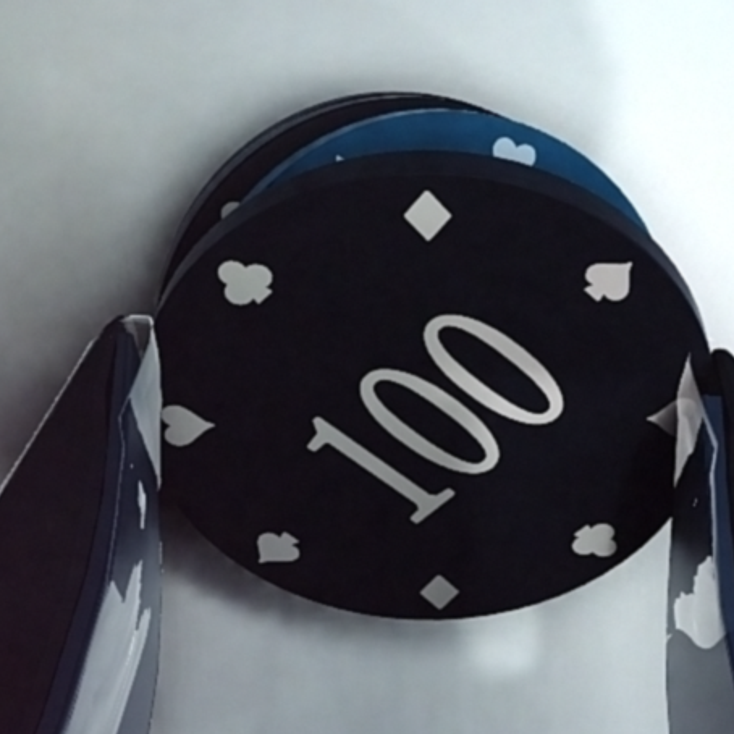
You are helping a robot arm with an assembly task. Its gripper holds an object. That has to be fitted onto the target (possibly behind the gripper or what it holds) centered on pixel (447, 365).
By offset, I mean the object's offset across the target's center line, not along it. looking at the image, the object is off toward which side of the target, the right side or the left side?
the left side
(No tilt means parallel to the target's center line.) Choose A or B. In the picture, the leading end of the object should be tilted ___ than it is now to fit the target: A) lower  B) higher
A
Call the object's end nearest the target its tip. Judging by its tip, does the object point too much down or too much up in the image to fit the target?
up
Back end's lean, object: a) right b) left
b
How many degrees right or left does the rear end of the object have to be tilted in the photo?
16° right.
